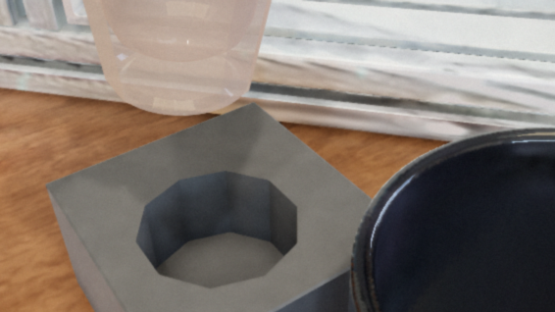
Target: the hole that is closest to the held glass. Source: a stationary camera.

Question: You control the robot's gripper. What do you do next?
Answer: Tilt the held glass's top 6° left, pivoting on its bottom. Shift the held glass 6 mm right and 4 mm closer to the camera. Then push it straight in.
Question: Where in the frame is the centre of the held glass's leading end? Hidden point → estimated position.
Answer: (180, 77)
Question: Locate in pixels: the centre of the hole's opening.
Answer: (218, 223)
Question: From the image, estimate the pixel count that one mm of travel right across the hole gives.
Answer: 3.4
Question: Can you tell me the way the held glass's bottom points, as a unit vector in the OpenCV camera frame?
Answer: [-0.07, 0.77, 0.64]
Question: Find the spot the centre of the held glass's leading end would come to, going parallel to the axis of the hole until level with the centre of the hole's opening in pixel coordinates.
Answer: (198, 217)
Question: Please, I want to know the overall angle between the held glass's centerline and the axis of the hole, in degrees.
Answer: 6
